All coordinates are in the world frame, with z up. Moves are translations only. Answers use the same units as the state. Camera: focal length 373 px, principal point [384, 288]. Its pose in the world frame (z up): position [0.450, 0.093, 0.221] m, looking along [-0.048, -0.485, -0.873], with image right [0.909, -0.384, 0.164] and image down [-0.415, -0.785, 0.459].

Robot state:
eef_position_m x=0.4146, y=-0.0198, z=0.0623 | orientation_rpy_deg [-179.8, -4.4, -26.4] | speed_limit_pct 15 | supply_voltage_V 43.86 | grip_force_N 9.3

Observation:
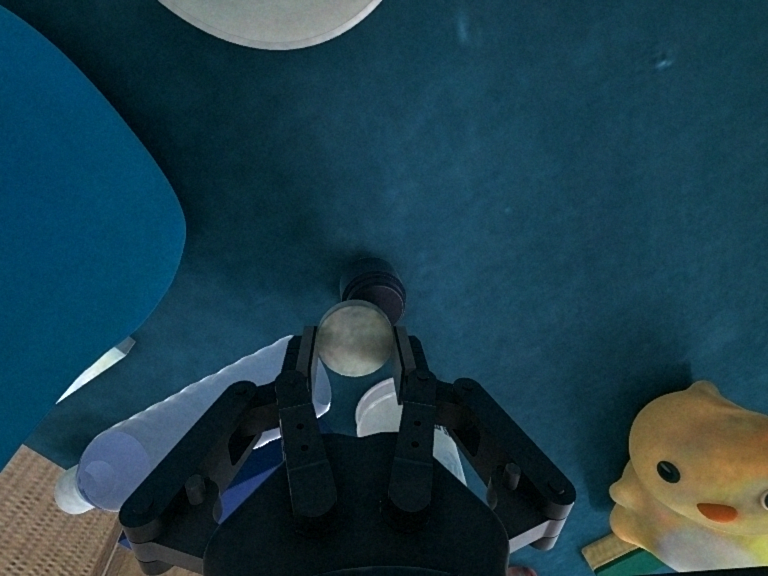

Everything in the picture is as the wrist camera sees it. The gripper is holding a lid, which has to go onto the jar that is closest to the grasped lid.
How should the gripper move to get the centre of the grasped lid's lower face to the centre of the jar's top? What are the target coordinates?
x=0.4293, y=-0.0231, z=0.0435
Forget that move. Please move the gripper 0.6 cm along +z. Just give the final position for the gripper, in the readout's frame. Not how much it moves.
x=0.4146, y=-0.0198, z=0.0683
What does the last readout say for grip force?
9.3 N
